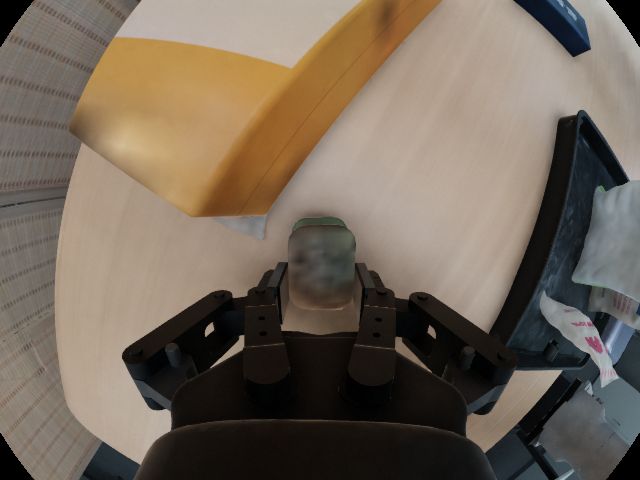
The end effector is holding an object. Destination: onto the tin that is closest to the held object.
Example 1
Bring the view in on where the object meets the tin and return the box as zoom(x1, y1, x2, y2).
zoom(240, 180, 400, 340)
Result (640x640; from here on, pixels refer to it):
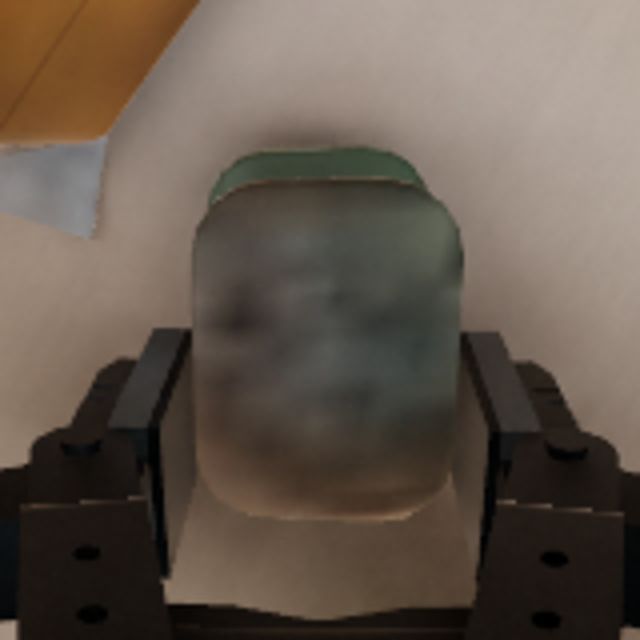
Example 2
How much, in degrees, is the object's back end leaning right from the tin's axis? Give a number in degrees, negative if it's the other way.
-3.7
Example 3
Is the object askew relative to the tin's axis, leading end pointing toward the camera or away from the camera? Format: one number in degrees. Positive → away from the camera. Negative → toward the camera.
-0.1
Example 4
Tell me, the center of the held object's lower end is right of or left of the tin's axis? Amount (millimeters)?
0 mm
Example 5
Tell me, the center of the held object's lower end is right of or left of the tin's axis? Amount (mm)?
0 mm
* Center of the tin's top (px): (318, 301)
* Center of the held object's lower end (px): (325, 353)
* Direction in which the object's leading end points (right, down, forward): [0.02, -0.23, 0.97]
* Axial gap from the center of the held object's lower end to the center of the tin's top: 28 mm
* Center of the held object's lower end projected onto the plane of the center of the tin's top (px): (316, 301)
